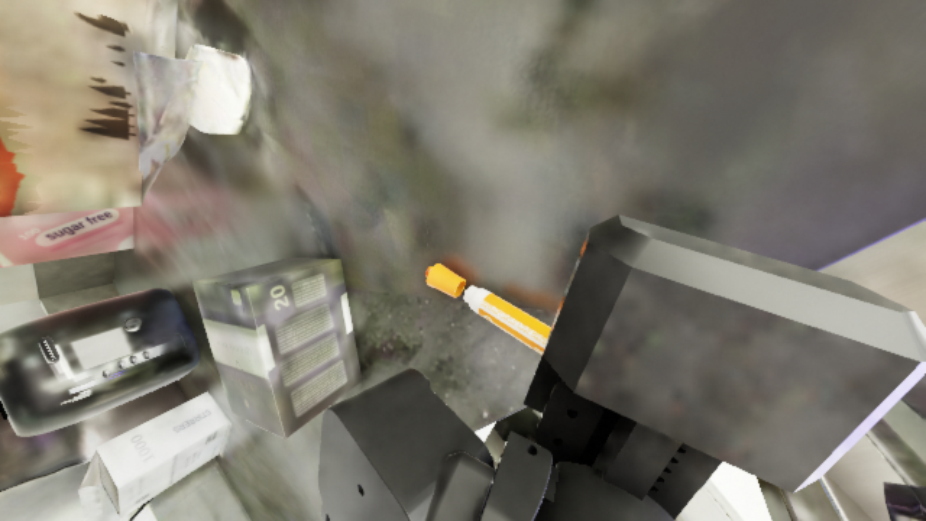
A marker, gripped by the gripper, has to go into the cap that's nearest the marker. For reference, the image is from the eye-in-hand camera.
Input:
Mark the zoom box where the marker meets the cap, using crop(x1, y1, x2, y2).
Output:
crop(400, 200, 550, 350)
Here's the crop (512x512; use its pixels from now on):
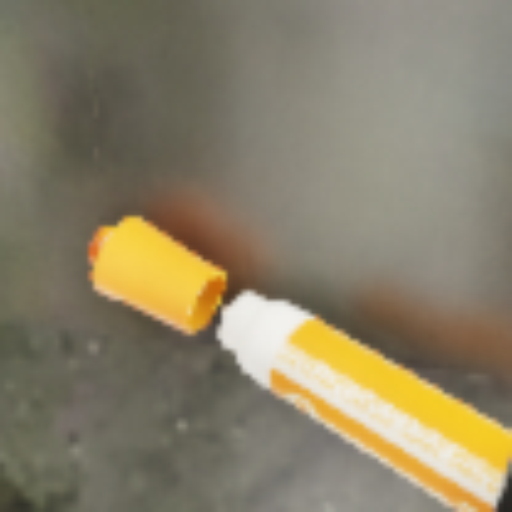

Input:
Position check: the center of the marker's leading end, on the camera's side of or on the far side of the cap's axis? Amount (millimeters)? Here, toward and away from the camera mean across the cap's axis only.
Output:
Unclear from this view: probably between 11.0 mm to the camera's side and 3.0 mm to the far side. A closer look or another angle would help.

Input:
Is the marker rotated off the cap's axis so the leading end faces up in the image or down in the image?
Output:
Up

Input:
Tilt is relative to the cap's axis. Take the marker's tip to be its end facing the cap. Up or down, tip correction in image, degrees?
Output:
Down 2°

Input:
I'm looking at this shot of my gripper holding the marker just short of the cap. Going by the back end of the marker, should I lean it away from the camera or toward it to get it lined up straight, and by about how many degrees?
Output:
Away from the camera, 12°

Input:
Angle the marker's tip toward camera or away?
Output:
toward

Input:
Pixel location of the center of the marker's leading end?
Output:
x=224, y=310

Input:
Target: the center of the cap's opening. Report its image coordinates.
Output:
x=206, y=302

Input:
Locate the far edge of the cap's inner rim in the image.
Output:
x=215, y=307

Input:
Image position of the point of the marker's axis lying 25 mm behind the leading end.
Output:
x=317, y=367

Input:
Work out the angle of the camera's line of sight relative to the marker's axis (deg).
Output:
60

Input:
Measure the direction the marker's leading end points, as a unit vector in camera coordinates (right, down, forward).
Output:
[-0.74, -0.40, 0.54]

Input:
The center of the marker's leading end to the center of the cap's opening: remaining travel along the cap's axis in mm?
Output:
4.2 mm

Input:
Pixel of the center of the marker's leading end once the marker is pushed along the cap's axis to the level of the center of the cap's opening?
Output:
x=207, y=301
